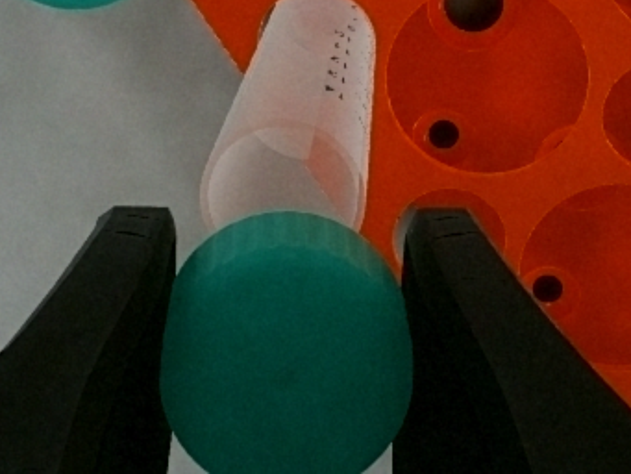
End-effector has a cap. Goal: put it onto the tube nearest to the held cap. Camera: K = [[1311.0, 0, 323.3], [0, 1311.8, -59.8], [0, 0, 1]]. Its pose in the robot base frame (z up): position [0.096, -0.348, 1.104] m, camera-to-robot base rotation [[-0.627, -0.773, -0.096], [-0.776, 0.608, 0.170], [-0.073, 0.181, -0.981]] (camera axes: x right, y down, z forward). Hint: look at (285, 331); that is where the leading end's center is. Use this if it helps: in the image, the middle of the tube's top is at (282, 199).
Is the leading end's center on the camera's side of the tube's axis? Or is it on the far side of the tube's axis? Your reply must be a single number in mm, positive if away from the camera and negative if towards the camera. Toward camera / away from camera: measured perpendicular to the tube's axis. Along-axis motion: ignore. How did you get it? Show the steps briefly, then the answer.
Leading end at (285, 331), tube at (282, 199)
Gap along the axis ≈ 20.1 mm
Pushed straight on, it lands at (305, 237)
Its miss has a component of 30.9 px away from the camera
Scale that way ≈ 9.31 px/mm
Offset = 30.9 / 9.31 = 3.3 mm
So: 3.3
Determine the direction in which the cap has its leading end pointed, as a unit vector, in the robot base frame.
[-0.03, 0.17, -0.98]
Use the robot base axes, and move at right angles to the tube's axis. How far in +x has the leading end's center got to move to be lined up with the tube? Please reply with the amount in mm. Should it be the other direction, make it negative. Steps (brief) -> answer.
Move right ≈ -3.2 mm, along [-0.79, -0.61, 0.00]
Move away from the camera ≈ -3.3 mm, along [-0.61, 0.79, 0.00]
x: -3.2 × -0.79 + -3.3 × -0.61 = 4.5 mm
So: 4.5
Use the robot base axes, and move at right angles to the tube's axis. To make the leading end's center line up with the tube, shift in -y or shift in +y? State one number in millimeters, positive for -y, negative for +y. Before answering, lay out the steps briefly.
Move right ≈ -3.2 mm, along [-0.79, -0.61, 0.00]
Move away from the camera ≈ -3.3 mm, along [-0.61, 0.79, 0.00]
y: -3.2 × -0.61 + -3.3 × 0.79 = -0.7 mm
So: 0.7
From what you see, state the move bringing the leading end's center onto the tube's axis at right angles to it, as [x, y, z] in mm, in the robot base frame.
[4.6, -0.7, 0.0]
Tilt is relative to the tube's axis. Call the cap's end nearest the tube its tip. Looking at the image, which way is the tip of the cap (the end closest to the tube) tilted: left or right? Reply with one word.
left
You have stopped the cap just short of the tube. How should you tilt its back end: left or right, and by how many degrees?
Left, 5°
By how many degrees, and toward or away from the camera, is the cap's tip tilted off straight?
9 degrees, away from the camera.
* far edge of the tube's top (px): (263, 275)
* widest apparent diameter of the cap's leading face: 247 px
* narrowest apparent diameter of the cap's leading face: 240 px
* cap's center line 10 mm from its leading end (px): (286, 374)
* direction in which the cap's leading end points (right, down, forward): [-0.04, -0.04, 1.00]
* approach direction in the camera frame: [0.07, -0.18, 0.98]
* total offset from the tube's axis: 4.6 mm
